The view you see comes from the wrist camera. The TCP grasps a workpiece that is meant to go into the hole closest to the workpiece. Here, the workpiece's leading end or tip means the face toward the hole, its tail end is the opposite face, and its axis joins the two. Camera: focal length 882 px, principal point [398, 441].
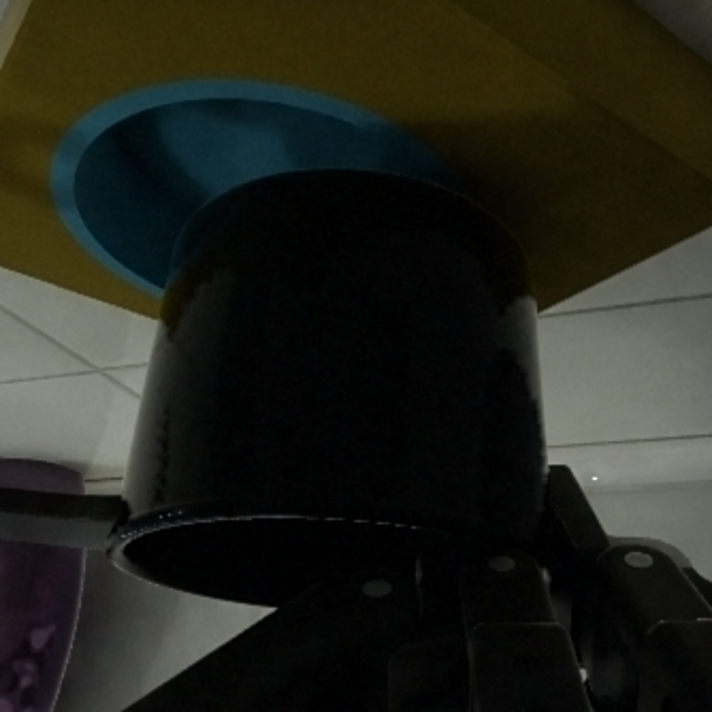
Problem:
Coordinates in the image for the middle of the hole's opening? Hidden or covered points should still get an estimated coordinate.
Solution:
[270, 232]
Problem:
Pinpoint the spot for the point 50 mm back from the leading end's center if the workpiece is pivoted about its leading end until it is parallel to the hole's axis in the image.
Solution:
[337, 514]
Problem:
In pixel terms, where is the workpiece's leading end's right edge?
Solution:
[522, 292]
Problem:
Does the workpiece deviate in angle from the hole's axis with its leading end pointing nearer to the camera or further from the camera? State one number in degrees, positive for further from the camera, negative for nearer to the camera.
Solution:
1
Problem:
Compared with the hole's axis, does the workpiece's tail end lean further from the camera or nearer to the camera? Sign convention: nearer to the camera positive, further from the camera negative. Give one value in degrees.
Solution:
1
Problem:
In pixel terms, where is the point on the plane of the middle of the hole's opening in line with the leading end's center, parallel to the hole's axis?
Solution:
[358, 240]
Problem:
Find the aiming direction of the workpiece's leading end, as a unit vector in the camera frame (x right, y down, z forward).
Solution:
[0.04, -0.93, 0.36]
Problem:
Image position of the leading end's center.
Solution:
[355, 273]
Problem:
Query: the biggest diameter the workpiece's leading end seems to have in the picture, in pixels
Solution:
347 px
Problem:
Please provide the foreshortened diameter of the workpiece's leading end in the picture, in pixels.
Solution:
188 px
